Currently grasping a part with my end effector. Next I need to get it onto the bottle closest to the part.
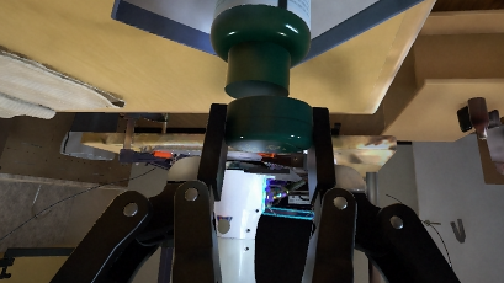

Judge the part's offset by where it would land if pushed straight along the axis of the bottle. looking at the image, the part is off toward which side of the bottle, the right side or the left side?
the right side
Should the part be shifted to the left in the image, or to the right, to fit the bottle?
It should be shifted to the left.
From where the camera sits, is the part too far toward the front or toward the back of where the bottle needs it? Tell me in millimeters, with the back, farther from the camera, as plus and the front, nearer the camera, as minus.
-3 mm
